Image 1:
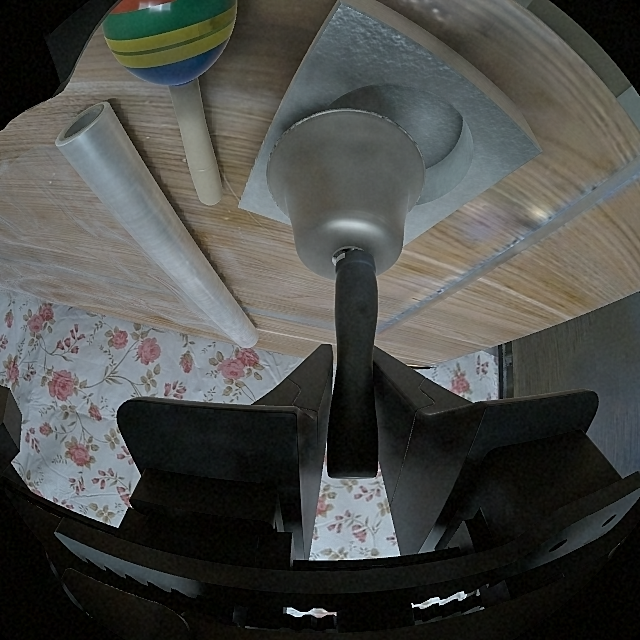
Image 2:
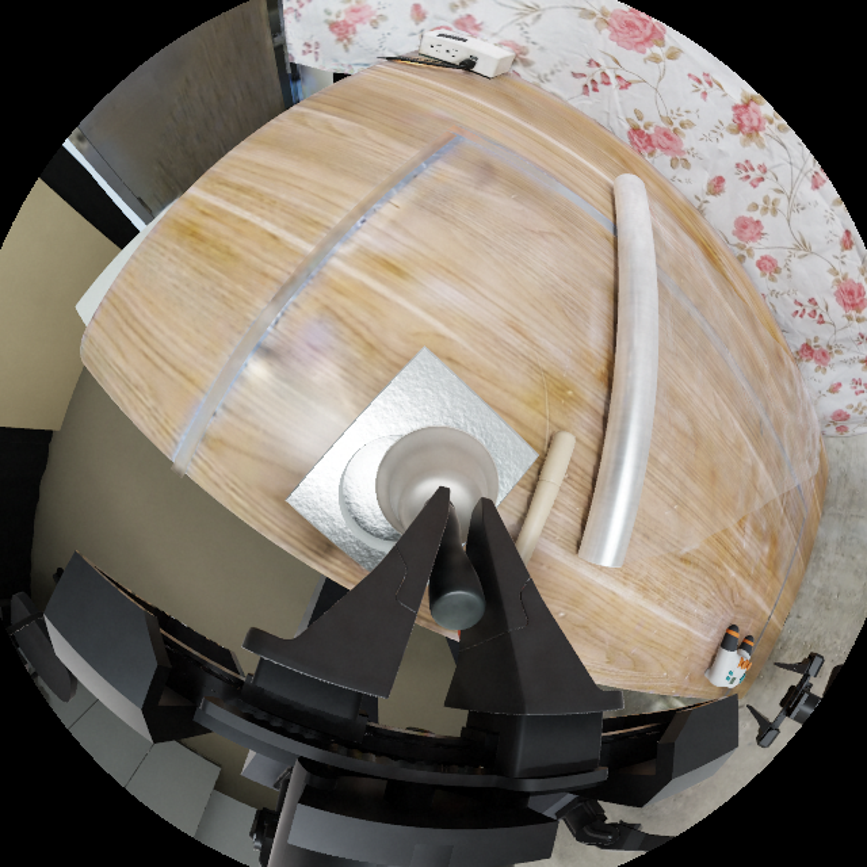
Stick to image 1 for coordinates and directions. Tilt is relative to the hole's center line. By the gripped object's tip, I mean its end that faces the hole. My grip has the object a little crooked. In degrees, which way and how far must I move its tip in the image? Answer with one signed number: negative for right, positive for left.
-6.1°
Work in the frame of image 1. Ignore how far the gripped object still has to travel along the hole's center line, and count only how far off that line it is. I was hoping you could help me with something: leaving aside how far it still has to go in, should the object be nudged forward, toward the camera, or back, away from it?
forward
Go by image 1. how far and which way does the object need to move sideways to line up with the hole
21.5 mm right
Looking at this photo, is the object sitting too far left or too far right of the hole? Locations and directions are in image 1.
It's sitting too far left.
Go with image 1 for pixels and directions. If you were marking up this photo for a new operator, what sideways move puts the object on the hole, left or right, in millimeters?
Right, 21.5 mm
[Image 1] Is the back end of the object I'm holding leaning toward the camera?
Yes.
